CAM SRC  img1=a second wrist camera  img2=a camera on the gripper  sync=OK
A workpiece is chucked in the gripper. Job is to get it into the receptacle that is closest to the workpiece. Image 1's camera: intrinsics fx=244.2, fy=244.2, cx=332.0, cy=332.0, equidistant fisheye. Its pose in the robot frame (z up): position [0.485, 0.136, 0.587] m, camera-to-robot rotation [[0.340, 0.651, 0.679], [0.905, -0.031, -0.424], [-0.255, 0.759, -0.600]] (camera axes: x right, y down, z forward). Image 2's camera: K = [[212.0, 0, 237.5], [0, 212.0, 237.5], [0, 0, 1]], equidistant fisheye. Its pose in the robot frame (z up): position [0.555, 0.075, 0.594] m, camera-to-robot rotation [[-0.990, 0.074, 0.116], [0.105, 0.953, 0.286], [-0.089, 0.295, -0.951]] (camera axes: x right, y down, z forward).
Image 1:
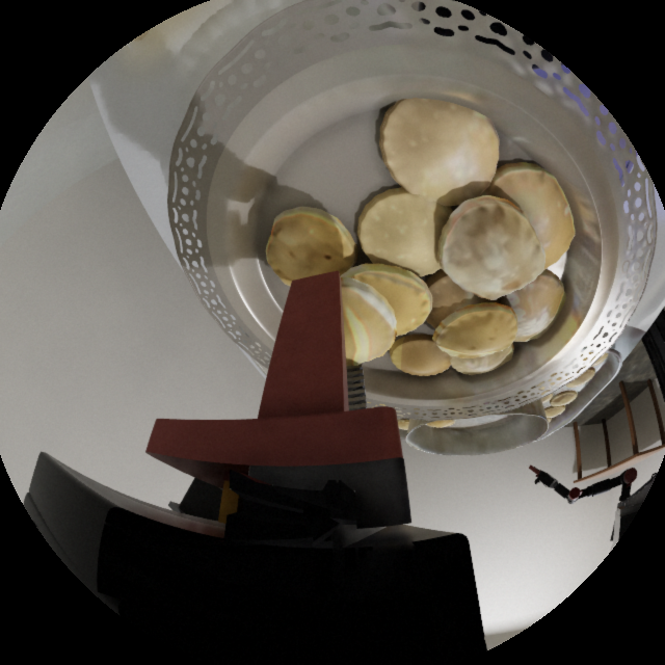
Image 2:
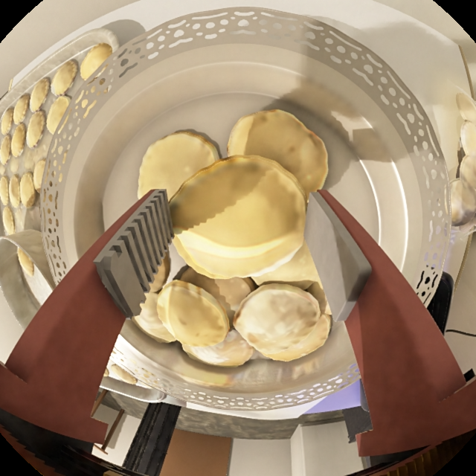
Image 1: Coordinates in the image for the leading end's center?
(344, 327)

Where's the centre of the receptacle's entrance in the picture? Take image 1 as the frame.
(395, 308)

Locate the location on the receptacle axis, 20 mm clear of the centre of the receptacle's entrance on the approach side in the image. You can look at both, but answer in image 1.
(392, 337)

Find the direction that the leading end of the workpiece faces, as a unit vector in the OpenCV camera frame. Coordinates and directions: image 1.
[0.18, -0.72, 0.67]

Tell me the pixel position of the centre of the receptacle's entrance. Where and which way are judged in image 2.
(228, 255)

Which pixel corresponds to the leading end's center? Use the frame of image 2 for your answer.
(237, 221)

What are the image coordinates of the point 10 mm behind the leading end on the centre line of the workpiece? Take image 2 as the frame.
(236, 231)

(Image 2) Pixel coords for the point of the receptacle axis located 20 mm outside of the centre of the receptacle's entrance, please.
(222, 272)

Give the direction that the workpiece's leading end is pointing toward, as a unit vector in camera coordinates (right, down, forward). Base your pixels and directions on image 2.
[0.03, -0.39, 0.92]

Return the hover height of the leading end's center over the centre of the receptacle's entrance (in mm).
20.3

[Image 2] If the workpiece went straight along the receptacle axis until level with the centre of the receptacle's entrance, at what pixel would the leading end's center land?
(241, 212)

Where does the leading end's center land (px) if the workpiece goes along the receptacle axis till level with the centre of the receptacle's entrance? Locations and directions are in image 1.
(353, 298)

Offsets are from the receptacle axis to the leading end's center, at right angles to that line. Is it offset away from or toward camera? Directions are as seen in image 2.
Toward

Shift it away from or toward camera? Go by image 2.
Away

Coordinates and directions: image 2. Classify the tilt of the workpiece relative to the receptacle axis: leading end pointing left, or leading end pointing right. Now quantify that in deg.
5° left

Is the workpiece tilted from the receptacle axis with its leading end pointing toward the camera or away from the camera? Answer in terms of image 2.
Toward

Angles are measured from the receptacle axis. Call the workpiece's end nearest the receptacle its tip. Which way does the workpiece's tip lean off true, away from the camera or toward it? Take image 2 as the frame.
Toward

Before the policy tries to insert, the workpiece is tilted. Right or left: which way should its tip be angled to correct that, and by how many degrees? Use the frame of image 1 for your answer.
Right, 4 degrees

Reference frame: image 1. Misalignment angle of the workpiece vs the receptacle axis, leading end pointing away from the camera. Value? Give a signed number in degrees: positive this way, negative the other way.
5

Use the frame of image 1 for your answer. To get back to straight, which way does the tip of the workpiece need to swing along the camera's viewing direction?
Toward the camera

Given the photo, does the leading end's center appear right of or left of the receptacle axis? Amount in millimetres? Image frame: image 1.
23.0 mm left
